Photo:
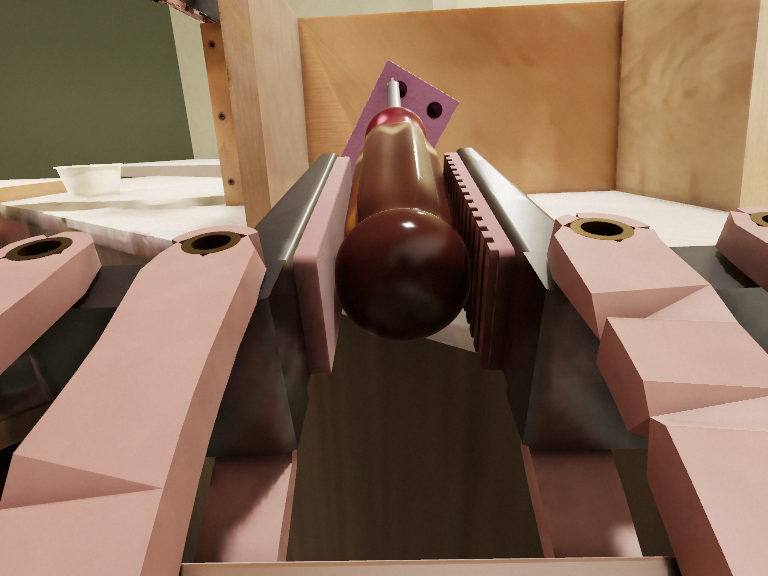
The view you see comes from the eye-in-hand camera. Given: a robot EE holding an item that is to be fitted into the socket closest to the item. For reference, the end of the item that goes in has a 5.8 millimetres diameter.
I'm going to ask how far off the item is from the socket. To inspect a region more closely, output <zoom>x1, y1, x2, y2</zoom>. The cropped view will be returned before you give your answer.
<zoom>340, 30, 440, 130</zoom>
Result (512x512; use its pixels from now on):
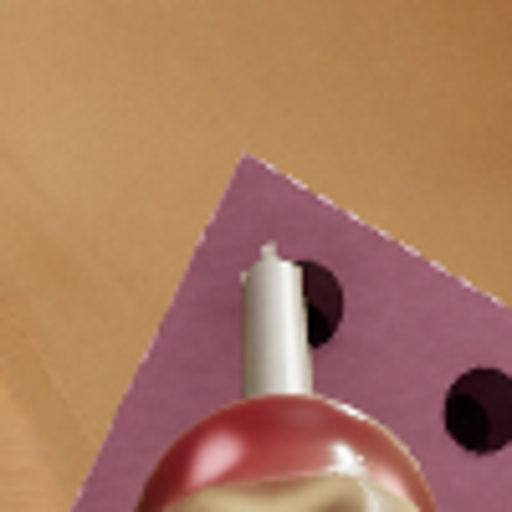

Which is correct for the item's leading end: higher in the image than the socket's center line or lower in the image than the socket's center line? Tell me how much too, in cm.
higher, 0.2 cm

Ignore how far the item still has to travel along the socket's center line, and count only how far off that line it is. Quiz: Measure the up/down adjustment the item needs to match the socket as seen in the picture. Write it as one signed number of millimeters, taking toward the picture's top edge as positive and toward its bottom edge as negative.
-2 mm

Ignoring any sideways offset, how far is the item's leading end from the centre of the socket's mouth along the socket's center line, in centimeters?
Hard to tell when looking along the axis: roughly 0 to 2.8 cm. A look from the side would help.

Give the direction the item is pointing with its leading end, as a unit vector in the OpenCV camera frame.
[0.01, -0.56, 0.83]

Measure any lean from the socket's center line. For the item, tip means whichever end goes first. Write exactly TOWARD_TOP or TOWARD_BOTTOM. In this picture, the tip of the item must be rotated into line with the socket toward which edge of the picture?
TOWARD_BOTTOM

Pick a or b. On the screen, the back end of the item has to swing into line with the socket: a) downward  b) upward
b

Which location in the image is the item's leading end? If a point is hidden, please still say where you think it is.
(271, 272)

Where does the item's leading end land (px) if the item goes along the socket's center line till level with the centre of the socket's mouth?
(269, 289)

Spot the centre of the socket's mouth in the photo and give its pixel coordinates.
(303, 305)
